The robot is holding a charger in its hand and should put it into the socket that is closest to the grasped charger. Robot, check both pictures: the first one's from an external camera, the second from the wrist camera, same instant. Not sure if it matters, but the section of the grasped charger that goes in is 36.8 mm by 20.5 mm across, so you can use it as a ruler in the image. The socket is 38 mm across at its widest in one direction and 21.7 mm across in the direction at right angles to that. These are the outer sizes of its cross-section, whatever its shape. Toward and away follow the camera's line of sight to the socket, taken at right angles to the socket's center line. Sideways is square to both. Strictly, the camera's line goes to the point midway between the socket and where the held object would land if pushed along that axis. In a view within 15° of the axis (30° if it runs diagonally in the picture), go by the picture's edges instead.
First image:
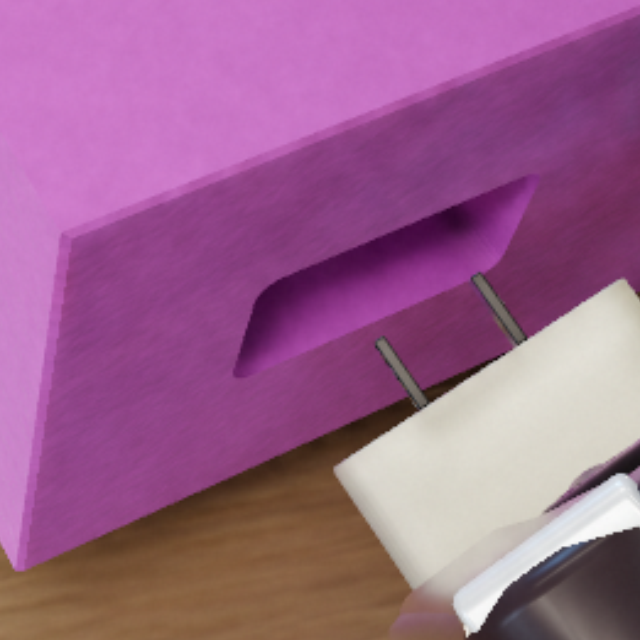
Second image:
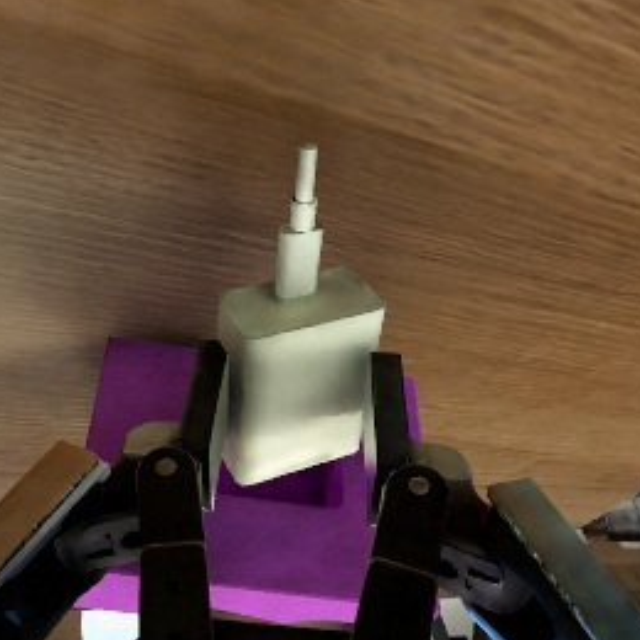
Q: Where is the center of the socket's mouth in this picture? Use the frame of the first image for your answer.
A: (385, 277)

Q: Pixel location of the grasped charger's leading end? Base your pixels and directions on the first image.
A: (426, 307)

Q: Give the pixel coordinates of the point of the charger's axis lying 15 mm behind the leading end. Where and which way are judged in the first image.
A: (505, 422)

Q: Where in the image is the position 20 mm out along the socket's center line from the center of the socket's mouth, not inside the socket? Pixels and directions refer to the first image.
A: (484, 419)

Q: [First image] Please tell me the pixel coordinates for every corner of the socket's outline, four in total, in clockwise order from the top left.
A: (259, 287), (547, 166), (496, 268), (228, 385)

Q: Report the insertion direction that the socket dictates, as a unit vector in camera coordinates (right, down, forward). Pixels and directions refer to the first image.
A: [-0.46, -0.75, 0.47]

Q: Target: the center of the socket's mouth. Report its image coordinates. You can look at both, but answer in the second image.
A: (279, 468)

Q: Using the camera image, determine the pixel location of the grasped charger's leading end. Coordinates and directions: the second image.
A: (283, 467)

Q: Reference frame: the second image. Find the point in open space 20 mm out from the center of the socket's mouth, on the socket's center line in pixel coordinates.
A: (293, 432)

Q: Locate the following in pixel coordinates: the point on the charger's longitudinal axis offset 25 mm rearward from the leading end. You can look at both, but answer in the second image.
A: (290, 400)

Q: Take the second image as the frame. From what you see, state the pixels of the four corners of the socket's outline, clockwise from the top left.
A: (217, 427), (341, 444), (344, 510), (211, 493)

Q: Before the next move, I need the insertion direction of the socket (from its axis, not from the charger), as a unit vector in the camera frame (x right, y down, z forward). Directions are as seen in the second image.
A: [-0.14, 0.61, 0.78]

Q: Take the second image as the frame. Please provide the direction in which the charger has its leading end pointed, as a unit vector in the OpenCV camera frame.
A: [-0.02, 0.80, 0.61]

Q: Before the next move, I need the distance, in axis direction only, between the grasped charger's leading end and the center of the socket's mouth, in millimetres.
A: 6.8

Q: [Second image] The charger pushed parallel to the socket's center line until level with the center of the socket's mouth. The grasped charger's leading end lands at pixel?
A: (278, 478)

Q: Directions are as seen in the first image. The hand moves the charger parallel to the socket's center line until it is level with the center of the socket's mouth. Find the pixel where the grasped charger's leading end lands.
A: (392, 260)

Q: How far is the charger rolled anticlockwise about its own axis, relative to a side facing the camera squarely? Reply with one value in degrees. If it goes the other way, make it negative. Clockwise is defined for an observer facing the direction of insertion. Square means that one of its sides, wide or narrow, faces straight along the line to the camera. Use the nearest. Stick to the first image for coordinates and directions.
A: -3

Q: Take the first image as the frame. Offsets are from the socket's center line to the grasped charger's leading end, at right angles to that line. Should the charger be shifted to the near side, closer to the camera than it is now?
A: No

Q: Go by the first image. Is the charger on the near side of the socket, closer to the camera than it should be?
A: Yes

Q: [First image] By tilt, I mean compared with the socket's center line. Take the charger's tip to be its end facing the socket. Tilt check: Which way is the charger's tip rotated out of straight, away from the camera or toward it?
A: The tip is rotated 16° toward the camera.

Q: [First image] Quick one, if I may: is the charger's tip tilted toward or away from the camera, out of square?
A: Toward

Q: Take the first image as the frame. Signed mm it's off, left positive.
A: -1.7 mm

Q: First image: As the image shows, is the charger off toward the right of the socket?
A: Yes

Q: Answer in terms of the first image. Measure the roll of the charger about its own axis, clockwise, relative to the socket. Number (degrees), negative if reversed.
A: -26

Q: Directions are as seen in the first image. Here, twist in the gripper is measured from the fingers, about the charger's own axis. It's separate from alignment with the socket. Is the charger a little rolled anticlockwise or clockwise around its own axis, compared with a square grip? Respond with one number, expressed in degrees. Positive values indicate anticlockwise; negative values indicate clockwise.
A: 30

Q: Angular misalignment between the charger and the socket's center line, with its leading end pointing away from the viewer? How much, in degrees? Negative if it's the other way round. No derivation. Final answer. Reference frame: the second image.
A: -11
